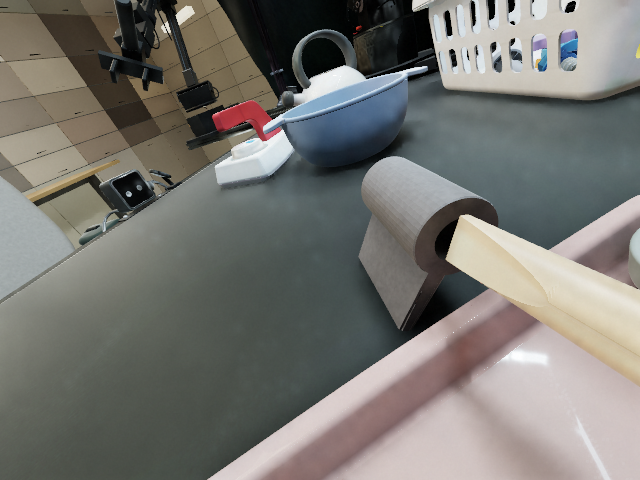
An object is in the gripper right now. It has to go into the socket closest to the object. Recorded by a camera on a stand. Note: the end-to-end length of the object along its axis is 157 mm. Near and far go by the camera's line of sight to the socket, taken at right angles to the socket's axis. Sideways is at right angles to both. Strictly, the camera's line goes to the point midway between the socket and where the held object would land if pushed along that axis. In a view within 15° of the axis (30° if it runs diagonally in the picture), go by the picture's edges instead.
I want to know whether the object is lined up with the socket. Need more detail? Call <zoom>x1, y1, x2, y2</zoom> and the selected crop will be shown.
<zoom>320, 170, 590, 440</zoom>
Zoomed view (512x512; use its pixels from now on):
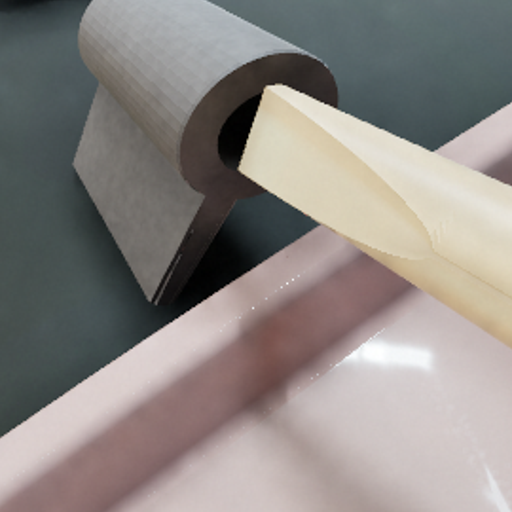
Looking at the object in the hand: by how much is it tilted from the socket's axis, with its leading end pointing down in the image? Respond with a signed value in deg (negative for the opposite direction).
8
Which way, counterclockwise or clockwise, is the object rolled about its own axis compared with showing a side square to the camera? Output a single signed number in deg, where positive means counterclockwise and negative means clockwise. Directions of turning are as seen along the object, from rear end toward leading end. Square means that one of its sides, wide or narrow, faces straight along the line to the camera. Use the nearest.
24
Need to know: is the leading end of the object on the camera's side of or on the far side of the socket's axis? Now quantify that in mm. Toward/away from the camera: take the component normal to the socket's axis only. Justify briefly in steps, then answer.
Leading end at [258, 127], socket at [259, 132]
Gap along the axis ≈ 3.3 mm
Pushed straight in, it lands at [244, 116]
Its miss has a component of 21.7 px towards the camera
Scale that way ≈ 5.01 px/mm
Offset = 21.7 / 5.01 = 4.3 mm
Answer: 4.3 mm to the camera's side
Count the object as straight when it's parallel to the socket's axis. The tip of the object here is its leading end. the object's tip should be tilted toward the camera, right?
no
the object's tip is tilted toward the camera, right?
yes
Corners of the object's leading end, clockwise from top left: [262, 84], [284, 83], [255, 167], [234, 169]
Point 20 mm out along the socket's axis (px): [368, 219]
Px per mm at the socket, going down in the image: 7.2
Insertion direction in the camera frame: [-0.18, -0.49, 0.85]
